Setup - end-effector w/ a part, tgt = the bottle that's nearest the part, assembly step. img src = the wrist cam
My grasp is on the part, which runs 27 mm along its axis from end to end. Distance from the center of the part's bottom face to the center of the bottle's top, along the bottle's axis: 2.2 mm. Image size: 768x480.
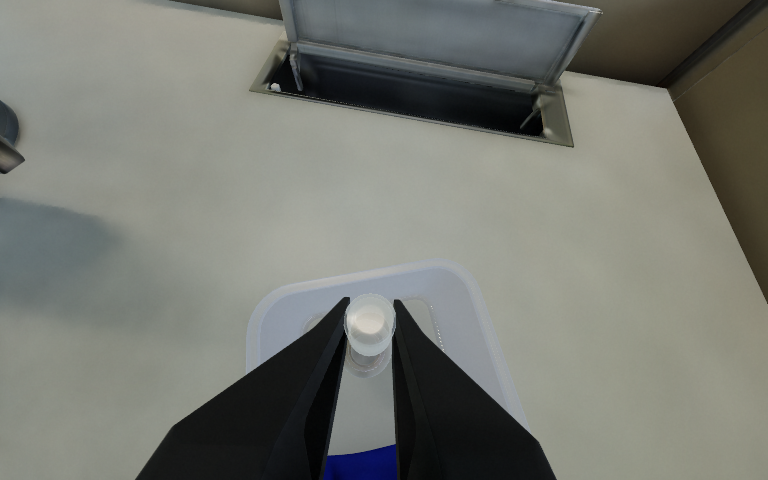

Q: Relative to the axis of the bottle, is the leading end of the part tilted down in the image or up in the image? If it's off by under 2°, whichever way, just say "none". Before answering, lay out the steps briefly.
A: Leading end at (370, 332)
20 mm back along its center line: (370, 322)
If it were straight, that would be at (370, 330)
The difference has a component of 8.2 px up in the image
At about 2.53 px/mm, that's 8.2 / 2.53 = 3.2 mm
Its tail end leans asin(3.2 / 20) = 9° that way, so its leading end points down in the image
Answer: down

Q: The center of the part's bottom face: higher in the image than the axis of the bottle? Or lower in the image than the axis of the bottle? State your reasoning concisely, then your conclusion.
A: Leading end at (370, 332), bottle at (364, 349)
Gap along the axis ≈ 2.2 mm
Pushed straight on, it lands at (370, 332)
Its miss has a component of 17.3 px up in the image
Scale that way ≈ 2.19 px/mm
Offset = 17.3 / 2.19 = 7.9 mm
Answer: higher
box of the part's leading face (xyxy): [348, 310, 391, 356]
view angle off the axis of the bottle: 2°
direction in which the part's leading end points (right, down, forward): [-0.05, 0.54, 0.84]
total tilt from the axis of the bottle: 9°
